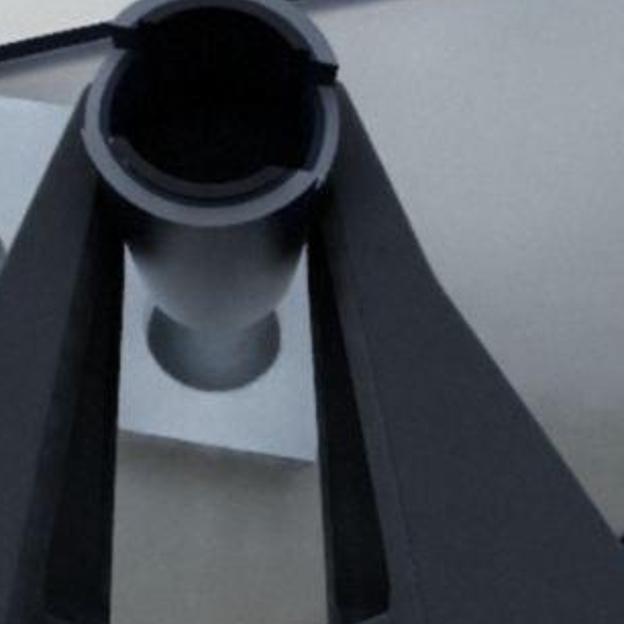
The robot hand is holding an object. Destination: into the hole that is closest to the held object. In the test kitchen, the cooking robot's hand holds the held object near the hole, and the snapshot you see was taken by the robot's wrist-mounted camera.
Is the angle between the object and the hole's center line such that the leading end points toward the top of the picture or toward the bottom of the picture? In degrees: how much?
Up, 2 degrees
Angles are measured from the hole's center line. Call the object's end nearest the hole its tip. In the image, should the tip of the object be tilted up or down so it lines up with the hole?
down
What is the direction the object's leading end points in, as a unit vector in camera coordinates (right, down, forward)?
[0.01, 0.27, 0.96]
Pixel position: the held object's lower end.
(217, 253)
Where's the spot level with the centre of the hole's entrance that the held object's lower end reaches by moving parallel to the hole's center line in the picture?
(214, 291)
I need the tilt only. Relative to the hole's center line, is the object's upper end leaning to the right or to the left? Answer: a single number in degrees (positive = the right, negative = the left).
-1
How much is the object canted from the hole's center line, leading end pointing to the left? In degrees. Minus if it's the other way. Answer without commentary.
-1
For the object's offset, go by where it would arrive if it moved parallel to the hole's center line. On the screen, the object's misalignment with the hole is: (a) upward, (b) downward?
(a) upward
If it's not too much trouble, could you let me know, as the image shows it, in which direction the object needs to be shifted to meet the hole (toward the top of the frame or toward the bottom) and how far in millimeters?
Toward the bottom of the frame, 5.1 mm
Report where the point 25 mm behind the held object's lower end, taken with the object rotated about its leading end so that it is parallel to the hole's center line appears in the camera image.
(220, 199)
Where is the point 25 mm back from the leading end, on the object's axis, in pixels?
(215, 207)
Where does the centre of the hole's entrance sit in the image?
(215, 320)
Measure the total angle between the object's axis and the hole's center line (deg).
3 degrees
